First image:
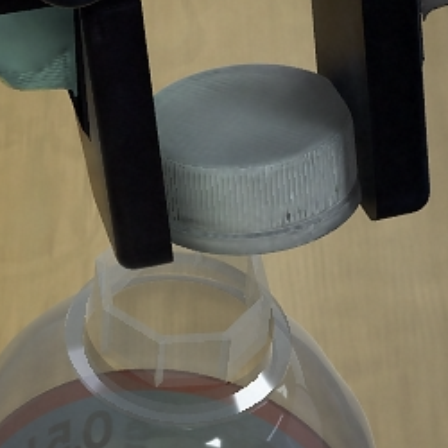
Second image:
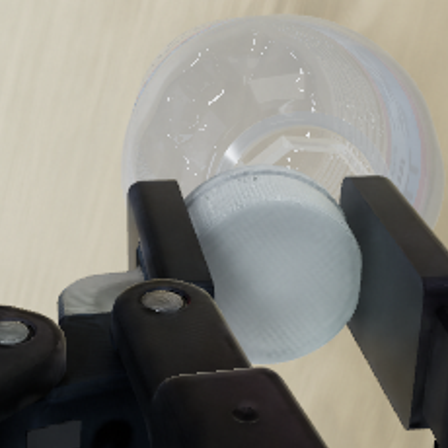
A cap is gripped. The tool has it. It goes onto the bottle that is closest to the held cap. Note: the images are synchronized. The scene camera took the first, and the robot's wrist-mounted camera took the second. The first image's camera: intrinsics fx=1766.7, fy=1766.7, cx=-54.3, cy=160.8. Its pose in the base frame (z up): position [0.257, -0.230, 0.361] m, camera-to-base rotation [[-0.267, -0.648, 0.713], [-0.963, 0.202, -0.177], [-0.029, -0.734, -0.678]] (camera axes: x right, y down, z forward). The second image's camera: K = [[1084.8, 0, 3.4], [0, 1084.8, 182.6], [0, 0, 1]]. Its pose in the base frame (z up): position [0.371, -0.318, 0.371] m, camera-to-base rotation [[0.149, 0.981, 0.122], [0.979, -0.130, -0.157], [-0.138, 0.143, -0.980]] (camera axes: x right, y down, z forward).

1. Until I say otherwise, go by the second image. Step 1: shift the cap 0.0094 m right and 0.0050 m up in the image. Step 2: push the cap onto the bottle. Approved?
No. Tilt the cap's rear end 6.4° left and 13.4° up in the image, pivoting on its leading end. Then make that move, and push it straight on.
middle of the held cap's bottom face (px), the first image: [249, 194]
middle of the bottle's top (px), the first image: [182, 278]
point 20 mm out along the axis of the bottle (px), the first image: [192, 167]
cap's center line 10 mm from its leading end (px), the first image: [243, 127]
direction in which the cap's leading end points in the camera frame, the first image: [0.17, 0.85, 0.49]
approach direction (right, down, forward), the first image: [0.03, 0.73, 0.68]
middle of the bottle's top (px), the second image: [309, 209]
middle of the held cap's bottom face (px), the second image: [254, 250]
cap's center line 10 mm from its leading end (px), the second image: [267, 278]
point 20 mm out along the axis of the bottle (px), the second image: [328, 232]
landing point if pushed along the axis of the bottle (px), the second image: [249, 238]
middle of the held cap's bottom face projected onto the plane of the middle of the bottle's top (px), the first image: [243, 244]

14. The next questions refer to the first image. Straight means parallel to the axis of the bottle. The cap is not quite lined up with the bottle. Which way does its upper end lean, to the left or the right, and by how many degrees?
To the left, 10.1°

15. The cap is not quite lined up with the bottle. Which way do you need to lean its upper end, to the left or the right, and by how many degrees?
To the right, 10.1°
